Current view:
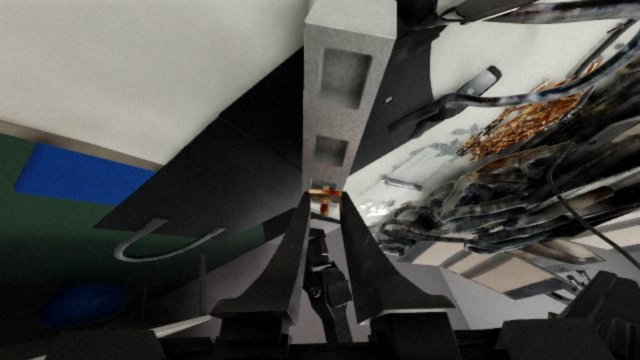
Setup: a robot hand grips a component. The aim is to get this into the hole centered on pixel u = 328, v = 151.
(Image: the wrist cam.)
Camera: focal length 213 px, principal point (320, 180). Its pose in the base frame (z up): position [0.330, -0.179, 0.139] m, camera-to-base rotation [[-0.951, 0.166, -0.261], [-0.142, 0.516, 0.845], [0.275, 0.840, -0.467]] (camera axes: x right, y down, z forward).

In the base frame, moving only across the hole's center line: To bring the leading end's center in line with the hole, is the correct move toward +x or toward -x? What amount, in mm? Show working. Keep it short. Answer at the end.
Move to the right ≈ -3.2 mm, along [-0.88, -0.05, 0.46]
Move further from the camera ≈ -17.7 mm, along [-0.04, 1.00, 0.02]
x: -3.2 × -0.88 + -17.7 × -0.04 = 3.5 mm
=> +x, 3.5 mm
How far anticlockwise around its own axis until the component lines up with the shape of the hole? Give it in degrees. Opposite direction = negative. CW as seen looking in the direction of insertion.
-6
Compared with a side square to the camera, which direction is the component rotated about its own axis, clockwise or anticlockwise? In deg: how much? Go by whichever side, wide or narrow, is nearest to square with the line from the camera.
Anticlockwise, 3°
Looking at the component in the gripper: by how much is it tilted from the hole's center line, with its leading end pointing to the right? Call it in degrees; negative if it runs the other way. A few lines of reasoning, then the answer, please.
Leading end at (326, 186)
10 mm back along its center line: (325, 201)
If it were straight, that would be at (323, 199)
The difference has a component of 2.2 px to the right
At about 1.56 px/mm, that's 2.2 / 1.56 = 1.4 mm
Its back end leans asin(1.4 / 10) = 8° that way, so its leading end points to the left
=> -8
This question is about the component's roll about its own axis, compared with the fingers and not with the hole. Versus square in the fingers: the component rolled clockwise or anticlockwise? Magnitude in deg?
Anticlockwise, 5°
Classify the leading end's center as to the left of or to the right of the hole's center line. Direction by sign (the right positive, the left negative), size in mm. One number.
3.2
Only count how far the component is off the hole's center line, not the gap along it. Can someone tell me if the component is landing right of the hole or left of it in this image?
It's landing right of it.
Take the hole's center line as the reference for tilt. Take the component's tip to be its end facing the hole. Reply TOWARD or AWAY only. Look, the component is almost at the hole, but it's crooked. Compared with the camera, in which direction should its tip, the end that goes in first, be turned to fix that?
AWAY
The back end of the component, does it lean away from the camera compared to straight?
Yes
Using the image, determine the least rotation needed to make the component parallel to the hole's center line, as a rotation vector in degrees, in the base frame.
[13, 9, -7]
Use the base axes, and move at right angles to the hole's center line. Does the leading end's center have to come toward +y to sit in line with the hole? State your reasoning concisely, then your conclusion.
Move to the right ≈ -3.2 mm, along [-0.88, -0.05, 0.46]
Move further from the camera ≈ -17.7 mm, along [-0.04, 1.00, 0.02]
y: -3.2 × -0.05 + -17.7 × 1.0 = -17.5 mm
=> No
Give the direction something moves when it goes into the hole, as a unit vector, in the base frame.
[-0.46, 0.00, -0.89]
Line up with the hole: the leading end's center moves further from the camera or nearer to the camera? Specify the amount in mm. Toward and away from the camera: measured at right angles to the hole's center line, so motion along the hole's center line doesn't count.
Nearer, 17.7 mm
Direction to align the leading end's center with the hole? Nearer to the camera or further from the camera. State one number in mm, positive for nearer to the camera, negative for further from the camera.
17.7
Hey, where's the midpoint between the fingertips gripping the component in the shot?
(323, 195)
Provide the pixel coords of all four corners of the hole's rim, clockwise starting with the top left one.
(313, 133), (349, 141), (341, 167), (311, 161)
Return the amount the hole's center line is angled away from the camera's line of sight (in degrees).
50°
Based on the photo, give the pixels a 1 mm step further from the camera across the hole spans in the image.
1.0
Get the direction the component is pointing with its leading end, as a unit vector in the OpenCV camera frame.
[0.08, -0.95, 0.30]
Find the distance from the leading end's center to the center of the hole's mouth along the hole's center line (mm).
14.7 mm
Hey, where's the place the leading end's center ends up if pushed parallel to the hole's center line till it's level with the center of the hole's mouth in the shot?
(330, 169)
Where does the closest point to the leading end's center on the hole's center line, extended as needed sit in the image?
(324, 170)
